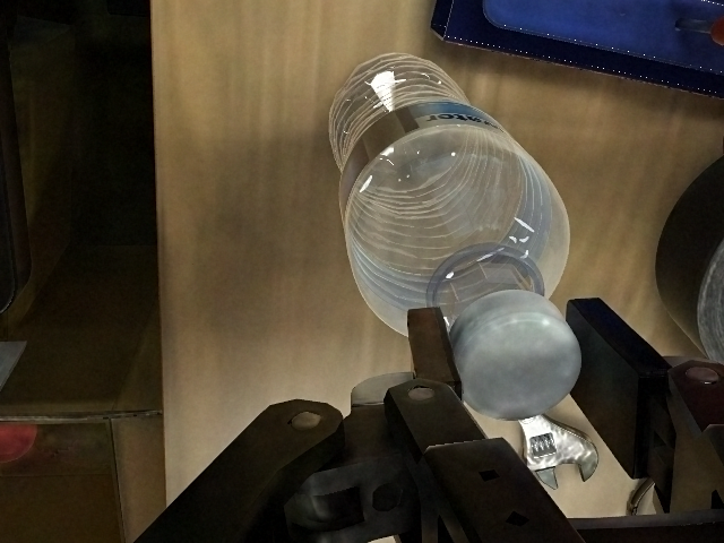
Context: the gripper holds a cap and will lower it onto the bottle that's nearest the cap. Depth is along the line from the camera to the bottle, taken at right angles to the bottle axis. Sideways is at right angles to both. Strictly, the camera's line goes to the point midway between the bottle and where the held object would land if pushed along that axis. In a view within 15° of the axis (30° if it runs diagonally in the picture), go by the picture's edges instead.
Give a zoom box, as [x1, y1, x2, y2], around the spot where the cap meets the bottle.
[410, 230, 610, 430]
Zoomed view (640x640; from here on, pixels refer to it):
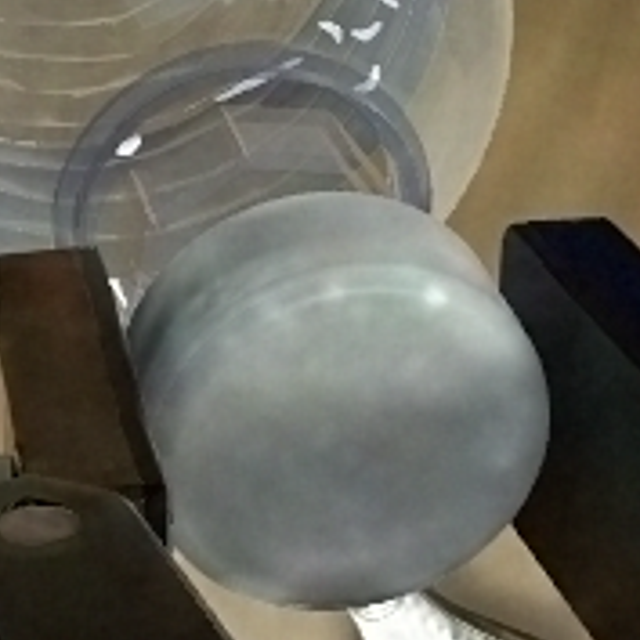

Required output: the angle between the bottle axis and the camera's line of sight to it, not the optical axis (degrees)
32°

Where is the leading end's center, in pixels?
(310, 364)

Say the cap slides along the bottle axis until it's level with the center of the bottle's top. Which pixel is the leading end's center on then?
(258, 250)

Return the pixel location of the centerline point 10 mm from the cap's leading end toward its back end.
(344, 451)

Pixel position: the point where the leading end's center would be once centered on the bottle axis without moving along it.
(326, 393)

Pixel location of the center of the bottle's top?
(273, 277)

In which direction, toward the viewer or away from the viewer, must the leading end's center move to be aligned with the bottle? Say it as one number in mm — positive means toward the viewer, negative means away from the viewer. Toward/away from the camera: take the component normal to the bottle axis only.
-2.7

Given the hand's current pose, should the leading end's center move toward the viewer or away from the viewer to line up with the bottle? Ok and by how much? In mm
Away, 2.7 mm

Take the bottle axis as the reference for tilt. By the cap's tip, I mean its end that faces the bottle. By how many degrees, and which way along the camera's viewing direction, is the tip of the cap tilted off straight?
2° toward the camera

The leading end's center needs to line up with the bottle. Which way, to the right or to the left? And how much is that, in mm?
Right, 0.2 mm

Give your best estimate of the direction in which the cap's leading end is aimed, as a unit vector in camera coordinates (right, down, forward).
[-0.05, -0.48, 0.88]

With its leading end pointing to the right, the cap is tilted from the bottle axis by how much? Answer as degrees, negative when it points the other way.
2
